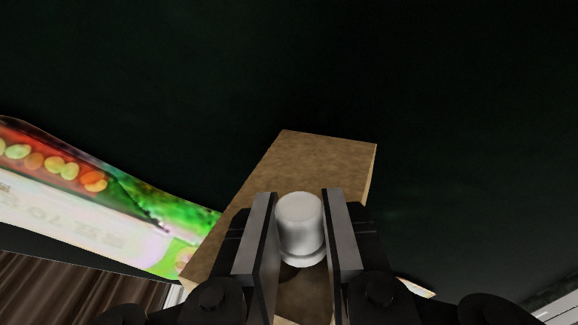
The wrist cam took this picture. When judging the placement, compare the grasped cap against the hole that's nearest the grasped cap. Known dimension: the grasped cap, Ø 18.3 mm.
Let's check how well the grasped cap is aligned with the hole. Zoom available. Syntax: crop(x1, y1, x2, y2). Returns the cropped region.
crop(240, 160, 400, 320)
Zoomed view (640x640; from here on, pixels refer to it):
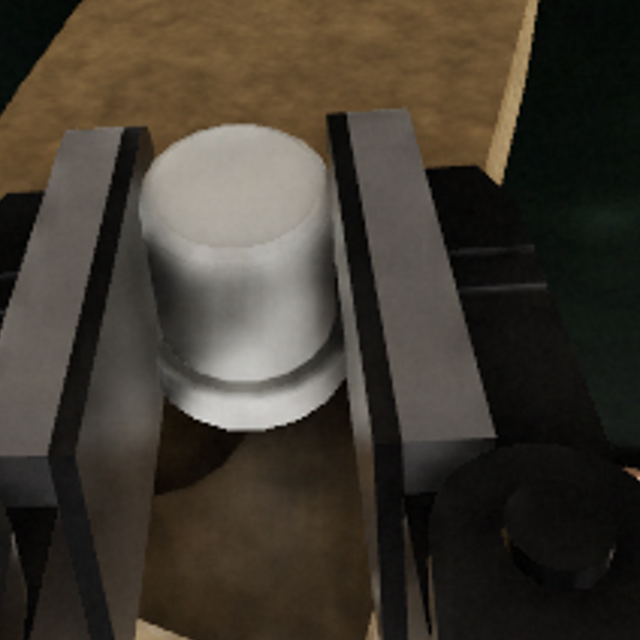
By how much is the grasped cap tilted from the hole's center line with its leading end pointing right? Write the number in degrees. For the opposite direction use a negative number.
0
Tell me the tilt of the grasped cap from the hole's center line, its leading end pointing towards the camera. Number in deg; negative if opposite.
5
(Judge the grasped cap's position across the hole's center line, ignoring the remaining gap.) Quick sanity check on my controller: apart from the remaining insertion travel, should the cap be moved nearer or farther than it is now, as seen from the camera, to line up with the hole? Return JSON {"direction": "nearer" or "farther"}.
{"direction": "nearer"}
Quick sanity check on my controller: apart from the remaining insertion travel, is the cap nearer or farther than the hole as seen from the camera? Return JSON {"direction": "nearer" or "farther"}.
{"direction": "farther"}
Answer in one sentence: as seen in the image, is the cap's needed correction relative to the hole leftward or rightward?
Its needed correction is leftward.
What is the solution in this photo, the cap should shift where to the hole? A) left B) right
A
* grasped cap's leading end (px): (249, 339)
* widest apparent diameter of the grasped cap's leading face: 210 px
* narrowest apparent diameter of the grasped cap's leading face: 173 px
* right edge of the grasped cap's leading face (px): (352, 323)
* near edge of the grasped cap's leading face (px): (266, 432)
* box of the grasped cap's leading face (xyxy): [145, 259, 354, 432]
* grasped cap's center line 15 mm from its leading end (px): (238, 219)
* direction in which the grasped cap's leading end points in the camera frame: [0.09, 0.81, 0.58]
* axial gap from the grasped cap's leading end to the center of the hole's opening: 3.7 mm
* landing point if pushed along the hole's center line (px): (251, 362)
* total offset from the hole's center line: 9.6 mm
